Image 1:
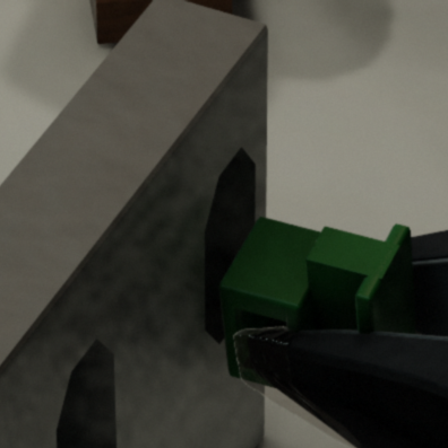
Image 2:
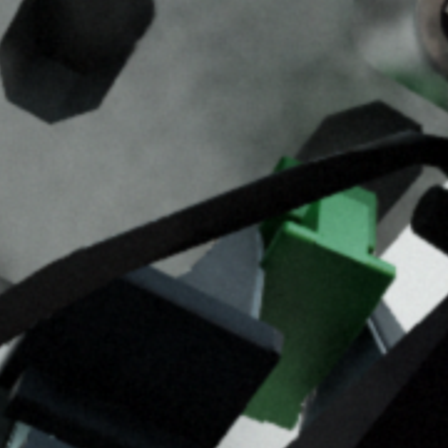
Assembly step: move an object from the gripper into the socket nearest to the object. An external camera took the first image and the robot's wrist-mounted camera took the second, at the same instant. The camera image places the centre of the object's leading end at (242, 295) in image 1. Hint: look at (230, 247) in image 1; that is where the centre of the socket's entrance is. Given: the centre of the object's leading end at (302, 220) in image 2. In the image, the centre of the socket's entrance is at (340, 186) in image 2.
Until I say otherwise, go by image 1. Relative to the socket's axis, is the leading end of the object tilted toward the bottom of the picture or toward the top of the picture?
down
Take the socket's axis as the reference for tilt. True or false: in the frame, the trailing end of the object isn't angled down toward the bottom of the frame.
True
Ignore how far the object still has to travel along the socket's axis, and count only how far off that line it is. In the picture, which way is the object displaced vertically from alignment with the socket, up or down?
Down
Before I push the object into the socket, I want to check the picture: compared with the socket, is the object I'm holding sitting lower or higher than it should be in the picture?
lower
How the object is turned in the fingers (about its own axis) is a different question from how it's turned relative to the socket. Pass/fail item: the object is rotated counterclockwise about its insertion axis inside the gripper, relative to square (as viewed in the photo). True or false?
True
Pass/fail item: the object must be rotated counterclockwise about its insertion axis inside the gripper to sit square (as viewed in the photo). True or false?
False
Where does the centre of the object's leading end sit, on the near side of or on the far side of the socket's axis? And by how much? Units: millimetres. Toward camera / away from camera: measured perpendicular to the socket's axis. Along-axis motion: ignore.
4.1 mm to the far side
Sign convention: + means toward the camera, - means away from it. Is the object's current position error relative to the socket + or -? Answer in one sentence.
The error is -.
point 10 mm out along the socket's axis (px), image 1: (274, 261)
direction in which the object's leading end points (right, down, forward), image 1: [-0.91, -0.24, 0.33]
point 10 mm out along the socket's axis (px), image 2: (335, 216)
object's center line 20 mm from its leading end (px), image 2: (294, 285)
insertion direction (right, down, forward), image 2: [0.10, -0.45, 0.89]
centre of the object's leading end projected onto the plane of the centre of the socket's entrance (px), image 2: (305, 207)
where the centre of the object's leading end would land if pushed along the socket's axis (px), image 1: (223, 289)
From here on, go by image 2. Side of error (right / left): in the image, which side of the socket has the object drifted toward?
Left
